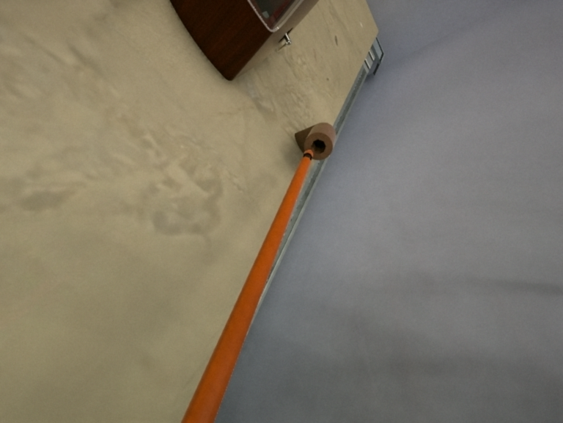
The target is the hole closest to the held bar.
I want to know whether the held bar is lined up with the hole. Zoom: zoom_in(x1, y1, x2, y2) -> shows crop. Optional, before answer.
zoom_in(260, 100, 360, 200)
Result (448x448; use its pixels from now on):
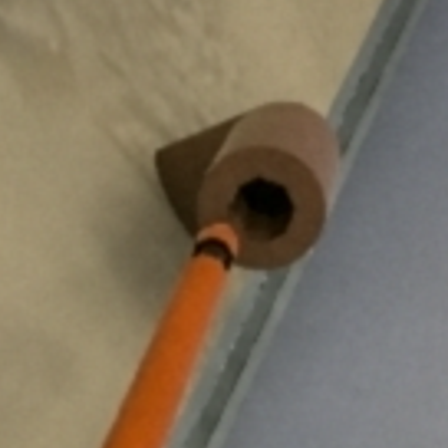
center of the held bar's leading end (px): x=223, y=231
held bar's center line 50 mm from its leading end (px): x=181, y=333
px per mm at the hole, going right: 4.4
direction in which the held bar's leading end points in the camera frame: [0.25, -0.57, 0.78]
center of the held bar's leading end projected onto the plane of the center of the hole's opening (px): x=231, y=215
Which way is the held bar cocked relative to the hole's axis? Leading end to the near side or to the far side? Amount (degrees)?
near side, 0.9°
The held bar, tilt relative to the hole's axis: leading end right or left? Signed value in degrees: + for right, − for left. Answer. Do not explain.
-1.2
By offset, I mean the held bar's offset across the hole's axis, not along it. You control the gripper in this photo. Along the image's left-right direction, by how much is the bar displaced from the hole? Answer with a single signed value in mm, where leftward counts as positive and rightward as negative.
+5.7 mm
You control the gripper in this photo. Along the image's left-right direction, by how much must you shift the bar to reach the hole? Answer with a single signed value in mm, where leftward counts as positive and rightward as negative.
-5.7 mm
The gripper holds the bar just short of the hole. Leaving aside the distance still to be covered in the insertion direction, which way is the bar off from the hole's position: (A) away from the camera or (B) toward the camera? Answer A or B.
A
